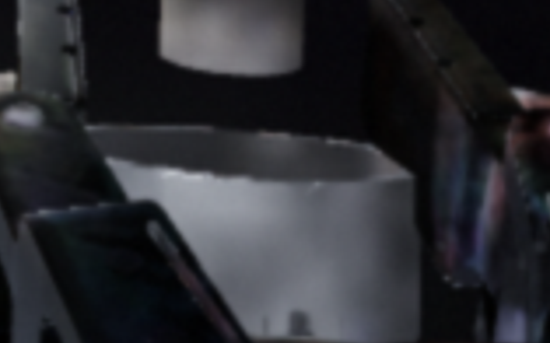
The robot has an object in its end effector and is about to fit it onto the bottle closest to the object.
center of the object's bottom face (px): (230, 149)
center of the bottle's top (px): (230, 60)
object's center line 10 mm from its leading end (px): (227, 229)
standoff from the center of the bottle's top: 11 mm
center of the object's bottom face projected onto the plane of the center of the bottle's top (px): (233, 61)
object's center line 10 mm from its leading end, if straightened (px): (228, 228)
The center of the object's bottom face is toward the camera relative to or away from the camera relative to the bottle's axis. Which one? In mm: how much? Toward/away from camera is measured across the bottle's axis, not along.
Unclear from this view: somewhere between 3 mm toward and 8 mm away. A closer look or another angle would help.
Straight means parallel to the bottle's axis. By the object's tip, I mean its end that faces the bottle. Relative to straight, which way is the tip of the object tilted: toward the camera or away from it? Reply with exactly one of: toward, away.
away
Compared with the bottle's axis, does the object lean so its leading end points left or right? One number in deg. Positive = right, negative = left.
1
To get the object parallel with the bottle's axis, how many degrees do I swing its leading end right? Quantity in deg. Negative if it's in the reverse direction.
-1
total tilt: 3 degrees
